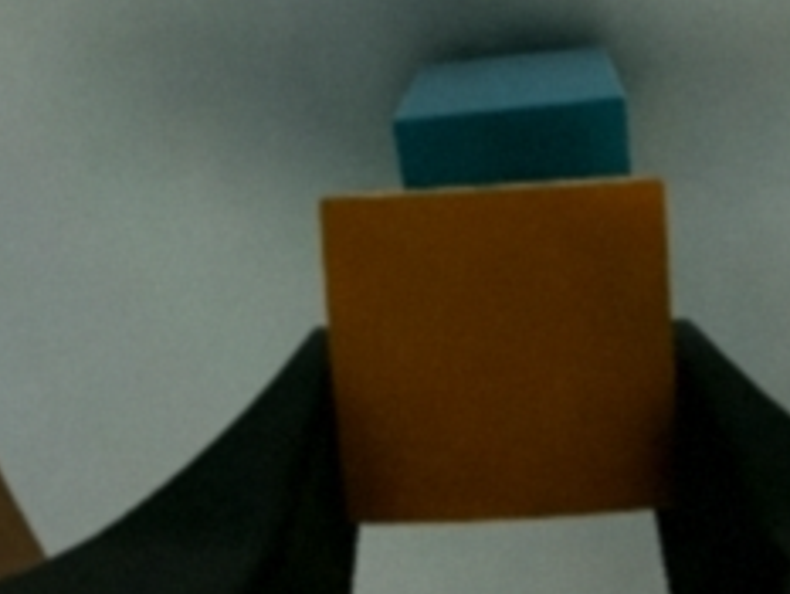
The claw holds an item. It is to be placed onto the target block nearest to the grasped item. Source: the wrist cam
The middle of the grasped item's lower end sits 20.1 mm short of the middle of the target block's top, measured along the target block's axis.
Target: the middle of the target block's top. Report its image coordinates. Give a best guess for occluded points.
[520, 216]
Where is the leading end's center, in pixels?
[506, 309]
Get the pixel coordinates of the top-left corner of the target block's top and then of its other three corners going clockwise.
[389, 121], [627, 95], [641, 303], [426, 325]
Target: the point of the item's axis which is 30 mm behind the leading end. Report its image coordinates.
[502, 345]
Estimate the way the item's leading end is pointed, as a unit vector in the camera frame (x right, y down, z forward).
[-0.03, 0.01, 1.00]
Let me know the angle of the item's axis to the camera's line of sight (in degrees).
9°
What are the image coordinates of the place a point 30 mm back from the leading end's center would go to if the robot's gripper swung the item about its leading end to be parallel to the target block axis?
[503, 423]
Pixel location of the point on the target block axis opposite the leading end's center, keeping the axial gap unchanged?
[521, 269]
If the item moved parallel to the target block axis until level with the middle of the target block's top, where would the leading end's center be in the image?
[507, 253]
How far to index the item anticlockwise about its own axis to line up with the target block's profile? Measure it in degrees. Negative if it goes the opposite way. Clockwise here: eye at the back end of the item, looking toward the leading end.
3
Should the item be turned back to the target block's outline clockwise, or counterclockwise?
counterclockwise
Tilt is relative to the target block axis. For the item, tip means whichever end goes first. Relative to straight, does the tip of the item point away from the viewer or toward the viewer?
away
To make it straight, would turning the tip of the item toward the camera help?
Yes
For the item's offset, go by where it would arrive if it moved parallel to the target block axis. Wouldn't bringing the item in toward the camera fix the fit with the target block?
Yes
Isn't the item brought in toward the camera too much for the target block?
No
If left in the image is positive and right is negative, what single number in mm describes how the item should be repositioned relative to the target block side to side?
-2 mm
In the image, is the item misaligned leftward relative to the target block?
Yes
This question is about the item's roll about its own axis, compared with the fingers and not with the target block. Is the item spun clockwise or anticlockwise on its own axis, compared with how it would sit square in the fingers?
anticlockwise
